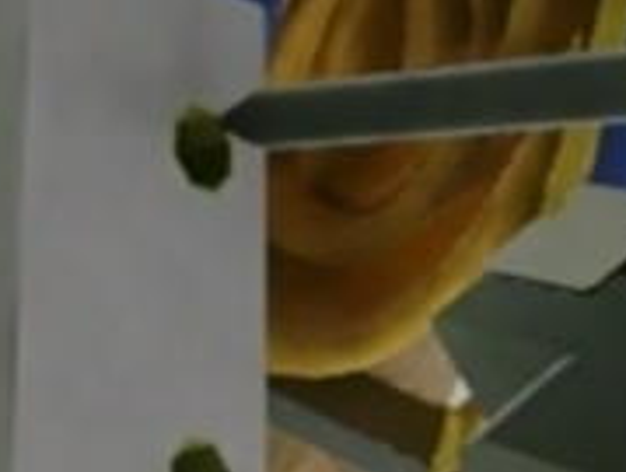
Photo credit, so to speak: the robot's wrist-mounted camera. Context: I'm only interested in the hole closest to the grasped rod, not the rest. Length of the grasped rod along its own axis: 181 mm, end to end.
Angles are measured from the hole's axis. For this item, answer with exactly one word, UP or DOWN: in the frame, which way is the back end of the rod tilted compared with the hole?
DOWN

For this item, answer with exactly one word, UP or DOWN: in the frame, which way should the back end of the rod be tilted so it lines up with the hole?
UP

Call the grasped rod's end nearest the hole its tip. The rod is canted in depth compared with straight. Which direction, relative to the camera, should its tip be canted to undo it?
Toward the camera

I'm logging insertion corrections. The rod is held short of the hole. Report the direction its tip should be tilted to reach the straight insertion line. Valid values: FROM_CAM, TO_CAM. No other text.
TO_CAM

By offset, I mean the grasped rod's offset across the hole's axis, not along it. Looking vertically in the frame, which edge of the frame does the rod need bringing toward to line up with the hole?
The bottom edge

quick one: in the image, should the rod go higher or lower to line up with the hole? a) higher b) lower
b

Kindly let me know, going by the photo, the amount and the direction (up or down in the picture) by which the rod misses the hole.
Up, 2.1 mm
